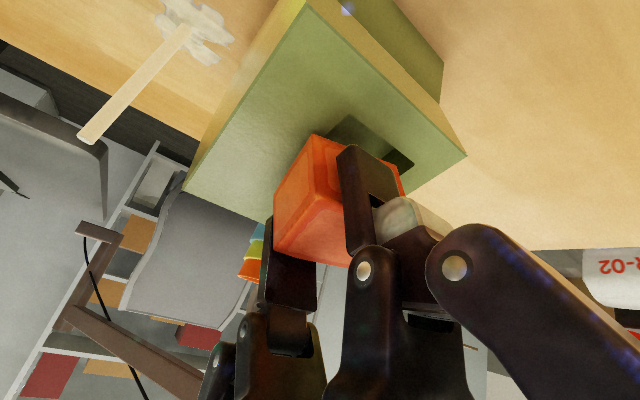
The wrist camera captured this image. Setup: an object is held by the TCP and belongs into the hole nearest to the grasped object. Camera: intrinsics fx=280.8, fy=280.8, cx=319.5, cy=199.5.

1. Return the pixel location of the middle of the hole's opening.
(349, 169)
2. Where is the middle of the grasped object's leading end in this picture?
(332, 180)
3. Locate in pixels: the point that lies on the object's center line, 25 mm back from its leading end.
(337, 232)
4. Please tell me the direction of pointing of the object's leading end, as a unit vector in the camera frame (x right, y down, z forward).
[-0.05, -0.78, 0.62]
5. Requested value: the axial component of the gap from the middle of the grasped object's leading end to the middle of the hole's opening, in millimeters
5.4 mm
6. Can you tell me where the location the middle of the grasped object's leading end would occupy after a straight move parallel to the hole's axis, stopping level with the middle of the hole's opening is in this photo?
(331, 171)
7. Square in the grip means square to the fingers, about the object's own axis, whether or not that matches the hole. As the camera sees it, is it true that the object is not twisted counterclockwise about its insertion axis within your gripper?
No
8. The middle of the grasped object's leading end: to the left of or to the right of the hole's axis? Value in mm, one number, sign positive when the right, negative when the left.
-7.6
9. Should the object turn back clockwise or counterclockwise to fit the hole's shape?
clockwise
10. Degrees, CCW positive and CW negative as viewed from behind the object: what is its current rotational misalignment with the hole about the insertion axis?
12°
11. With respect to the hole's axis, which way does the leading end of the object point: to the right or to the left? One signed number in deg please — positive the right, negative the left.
-1
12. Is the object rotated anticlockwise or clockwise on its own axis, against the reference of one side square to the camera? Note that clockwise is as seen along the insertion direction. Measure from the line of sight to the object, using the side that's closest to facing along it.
clockwise
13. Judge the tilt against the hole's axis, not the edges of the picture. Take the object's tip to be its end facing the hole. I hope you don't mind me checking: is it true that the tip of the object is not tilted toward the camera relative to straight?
No
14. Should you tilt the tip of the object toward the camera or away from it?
away
